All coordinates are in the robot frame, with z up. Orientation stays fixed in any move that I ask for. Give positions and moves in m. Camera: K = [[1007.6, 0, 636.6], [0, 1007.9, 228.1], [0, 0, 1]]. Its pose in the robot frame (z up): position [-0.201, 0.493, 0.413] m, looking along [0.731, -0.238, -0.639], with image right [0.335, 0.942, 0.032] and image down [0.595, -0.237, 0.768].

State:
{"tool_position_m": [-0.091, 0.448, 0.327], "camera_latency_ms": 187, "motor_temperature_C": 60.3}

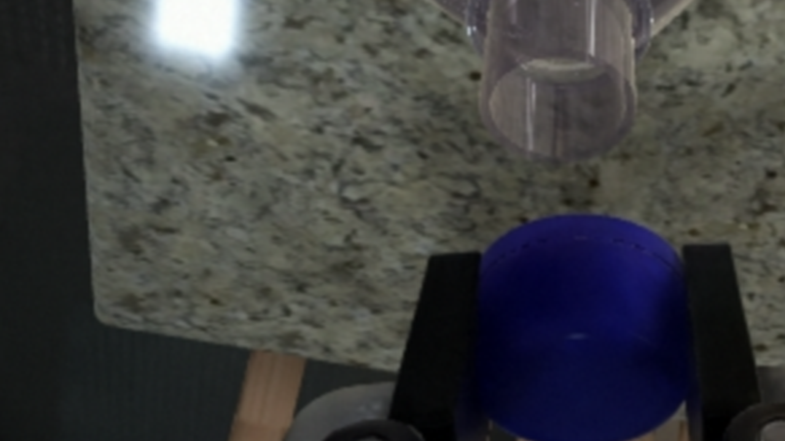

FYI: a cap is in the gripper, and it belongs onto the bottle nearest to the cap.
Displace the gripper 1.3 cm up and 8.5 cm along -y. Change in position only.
[0.000, -0.085, 0.013]
